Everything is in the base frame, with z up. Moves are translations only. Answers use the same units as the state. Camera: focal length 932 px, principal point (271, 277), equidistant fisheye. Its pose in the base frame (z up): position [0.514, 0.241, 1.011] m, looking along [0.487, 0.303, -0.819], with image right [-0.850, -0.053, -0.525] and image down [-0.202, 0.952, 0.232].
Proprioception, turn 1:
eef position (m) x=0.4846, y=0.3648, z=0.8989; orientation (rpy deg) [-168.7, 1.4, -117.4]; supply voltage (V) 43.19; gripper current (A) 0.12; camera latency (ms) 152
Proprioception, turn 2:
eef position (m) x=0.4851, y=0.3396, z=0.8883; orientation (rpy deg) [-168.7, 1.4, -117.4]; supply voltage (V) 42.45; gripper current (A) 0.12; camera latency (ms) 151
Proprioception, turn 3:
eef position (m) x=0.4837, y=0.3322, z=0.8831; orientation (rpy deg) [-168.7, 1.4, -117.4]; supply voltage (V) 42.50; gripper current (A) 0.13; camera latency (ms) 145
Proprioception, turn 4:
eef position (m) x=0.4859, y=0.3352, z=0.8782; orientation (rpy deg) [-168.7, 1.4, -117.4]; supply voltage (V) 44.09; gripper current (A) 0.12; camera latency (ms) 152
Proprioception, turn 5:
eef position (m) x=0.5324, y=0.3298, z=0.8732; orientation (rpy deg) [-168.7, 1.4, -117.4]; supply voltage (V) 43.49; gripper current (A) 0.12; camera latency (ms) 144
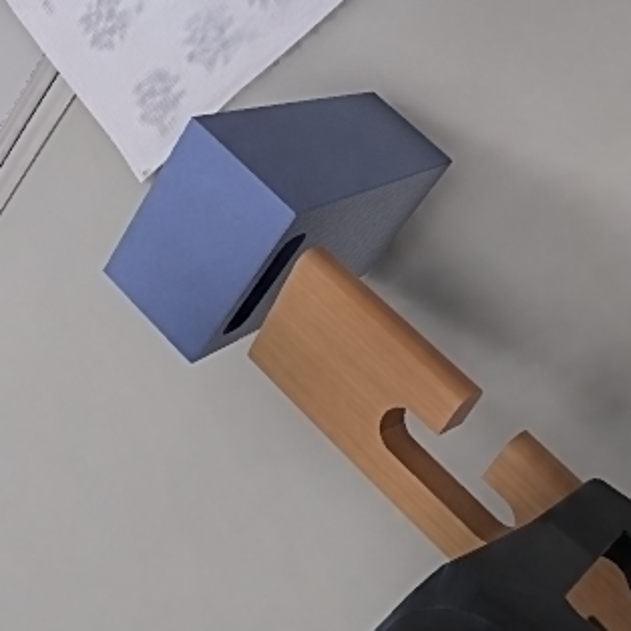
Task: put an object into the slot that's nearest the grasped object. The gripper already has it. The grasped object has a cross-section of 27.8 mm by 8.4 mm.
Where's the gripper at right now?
x=0.5324, y=0.3298, z=0.8732

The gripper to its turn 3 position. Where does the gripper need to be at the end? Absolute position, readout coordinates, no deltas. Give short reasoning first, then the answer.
Now at x=0.5324, y=0.3298, z=0.8732
Move by x=-0.0487, y=0.0024, z=0.0099
x: 0.5324 - 0.0487 = 0.4837
y: 0.3298 + 0.0024 = 0.3322
z: 0.8732 + 0.0099 = 0.8831
Answer: x=0.4837, y=0.3322, z=0.8831
